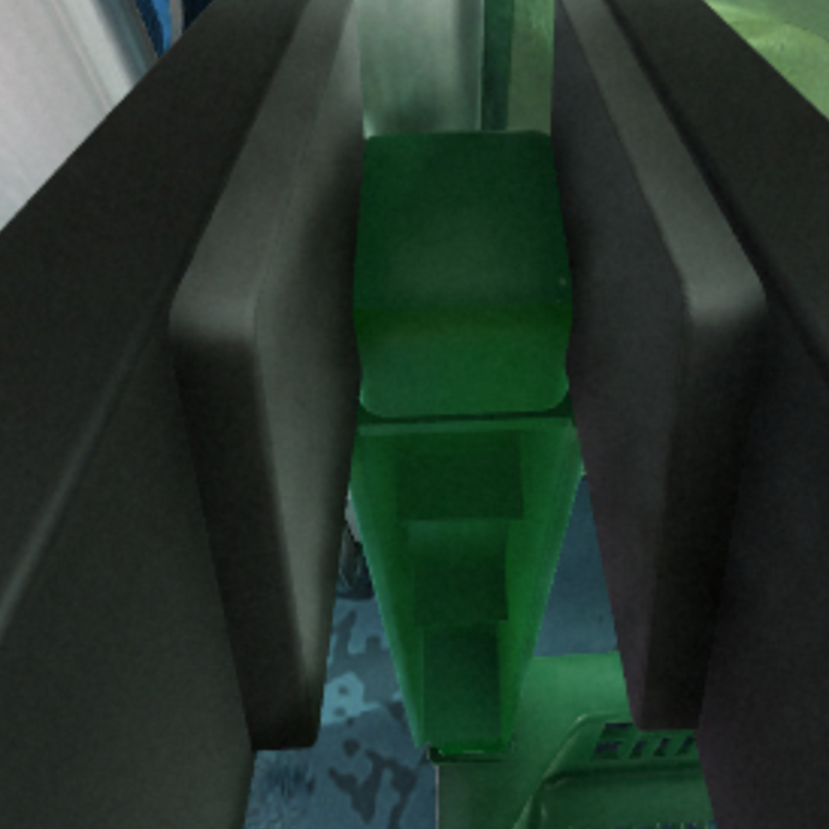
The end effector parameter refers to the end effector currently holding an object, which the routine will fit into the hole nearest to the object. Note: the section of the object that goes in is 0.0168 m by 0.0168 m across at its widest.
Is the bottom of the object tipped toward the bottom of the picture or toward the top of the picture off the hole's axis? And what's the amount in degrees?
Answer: down, 3.5 degrees
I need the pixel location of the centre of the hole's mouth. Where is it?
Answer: (470, 703)
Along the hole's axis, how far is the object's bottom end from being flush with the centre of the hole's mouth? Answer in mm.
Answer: Can't tell exactly from nearly end-on: about 0 to 5 mm. A side view would help.
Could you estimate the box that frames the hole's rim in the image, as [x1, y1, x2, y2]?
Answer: [432, 654, 510, 755]
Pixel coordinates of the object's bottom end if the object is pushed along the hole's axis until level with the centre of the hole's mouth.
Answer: (461, 701)
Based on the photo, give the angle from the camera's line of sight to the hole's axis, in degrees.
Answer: 4.9 degrees
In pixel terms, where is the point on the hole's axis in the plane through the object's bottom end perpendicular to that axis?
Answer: (470, 702)
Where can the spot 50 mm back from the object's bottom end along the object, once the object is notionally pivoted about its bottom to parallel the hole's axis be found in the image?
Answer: (460, 672)
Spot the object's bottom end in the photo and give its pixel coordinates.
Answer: (461, 700)
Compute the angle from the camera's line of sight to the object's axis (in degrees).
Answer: 8.5 degrees
